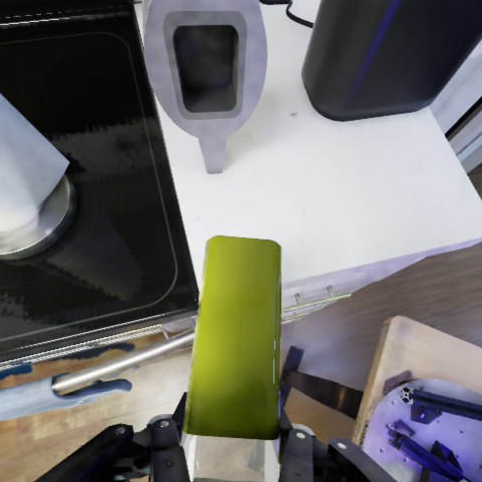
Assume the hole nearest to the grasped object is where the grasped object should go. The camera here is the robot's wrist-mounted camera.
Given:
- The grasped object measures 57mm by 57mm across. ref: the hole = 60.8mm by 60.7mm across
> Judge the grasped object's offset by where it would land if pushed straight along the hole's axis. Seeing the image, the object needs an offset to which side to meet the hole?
The left

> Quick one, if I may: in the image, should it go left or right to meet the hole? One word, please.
left

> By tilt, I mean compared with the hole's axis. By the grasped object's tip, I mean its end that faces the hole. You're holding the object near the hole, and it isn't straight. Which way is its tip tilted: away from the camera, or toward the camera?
away

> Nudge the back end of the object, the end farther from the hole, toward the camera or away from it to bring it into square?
Away from it

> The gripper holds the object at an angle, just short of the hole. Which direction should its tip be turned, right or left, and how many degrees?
Left, 11 degrees

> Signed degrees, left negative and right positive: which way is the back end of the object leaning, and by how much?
-11°

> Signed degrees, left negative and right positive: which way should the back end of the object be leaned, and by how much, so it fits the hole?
+11°

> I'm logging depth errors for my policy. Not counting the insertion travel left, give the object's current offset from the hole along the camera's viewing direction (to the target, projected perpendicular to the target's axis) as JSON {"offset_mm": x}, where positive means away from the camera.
{"offset_mm": 4.6}
